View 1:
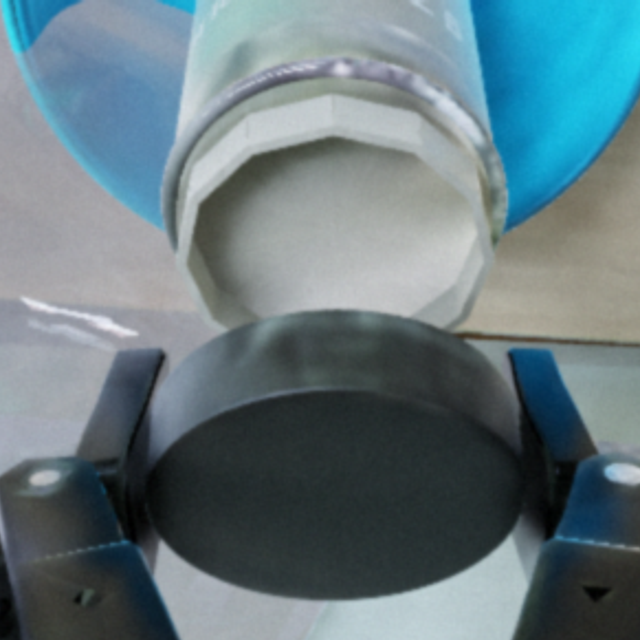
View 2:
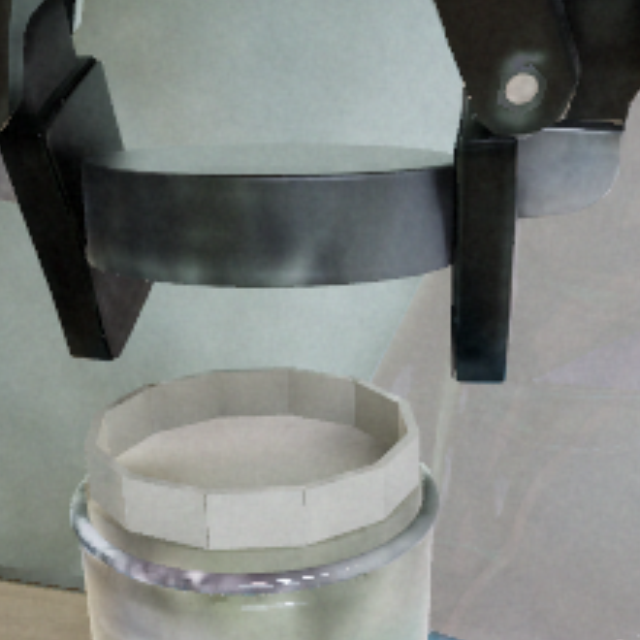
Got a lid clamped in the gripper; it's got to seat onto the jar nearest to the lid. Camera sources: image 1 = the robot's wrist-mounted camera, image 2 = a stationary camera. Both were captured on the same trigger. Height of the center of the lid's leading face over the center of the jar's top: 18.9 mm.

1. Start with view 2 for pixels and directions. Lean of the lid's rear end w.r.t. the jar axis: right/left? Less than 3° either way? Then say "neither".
neither
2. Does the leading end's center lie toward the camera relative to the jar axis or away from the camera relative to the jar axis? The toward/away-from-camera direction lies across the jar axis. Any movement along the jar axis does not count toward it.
Away
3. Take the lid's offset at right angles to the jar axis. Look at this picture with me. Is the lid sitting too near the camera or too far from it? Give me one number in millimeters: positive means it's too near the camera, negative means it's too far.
-13.7 mm
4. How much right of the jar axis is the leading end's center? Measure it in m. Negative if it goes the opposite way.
0.0039
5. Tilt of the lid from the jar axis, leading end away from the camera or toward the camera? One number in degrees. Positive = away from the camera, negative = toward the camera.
-4
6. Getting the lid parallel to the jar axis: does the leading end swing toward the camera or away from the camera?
Away
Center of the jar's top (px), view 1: [335, 263]
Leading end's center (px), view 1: [335, 434]
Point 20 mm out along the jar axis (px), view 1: [336, 366]
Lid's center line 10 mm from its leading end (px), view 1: [336, 494]
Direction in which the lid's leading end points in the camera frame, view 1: [-0.03, -0.79, 0.61]
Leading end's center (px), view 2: [275, 252]
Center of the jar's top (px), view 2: [253, 422]
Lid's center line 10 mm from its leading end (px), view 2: [274, 175]
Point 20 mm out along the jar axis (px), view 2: [246, 271]
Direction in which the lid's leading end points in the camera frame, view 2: [0.00, 0.92, 0.39]
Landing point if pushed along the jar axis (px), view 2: [280, 385]
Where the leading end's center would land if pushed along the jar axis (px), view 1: [334, 337]
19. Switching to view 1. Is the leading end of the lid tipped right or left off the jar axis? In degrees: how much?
0°
